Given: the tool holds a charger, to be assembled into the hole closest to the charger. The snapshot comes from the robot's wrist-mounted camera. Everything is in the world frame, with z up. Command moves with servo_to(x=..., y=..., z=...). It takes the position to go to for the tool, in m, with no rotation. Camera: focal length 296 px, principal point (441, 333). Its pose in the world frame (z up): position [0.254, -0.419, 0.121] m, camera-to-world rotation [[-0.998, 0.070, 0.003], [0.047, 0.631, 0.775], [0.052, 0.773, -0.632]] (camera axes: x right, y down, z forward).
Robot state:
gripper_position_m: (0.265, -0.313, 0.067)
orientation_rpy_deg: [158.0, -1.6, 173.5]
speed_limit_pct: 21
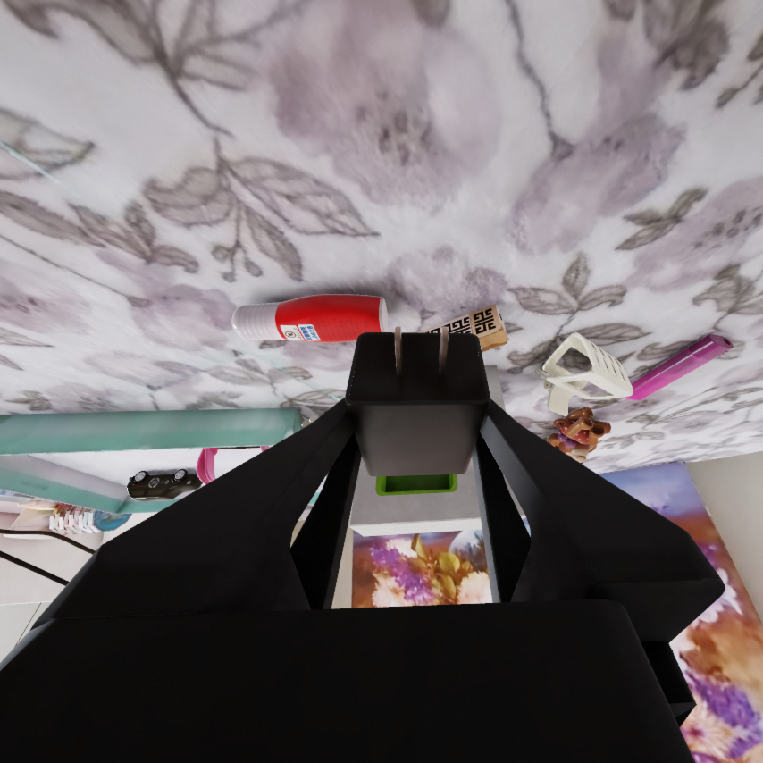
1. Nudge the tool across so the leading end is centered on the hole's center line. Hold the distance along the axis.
servo_to(x=0.266, y=-0.313, z=0.059)
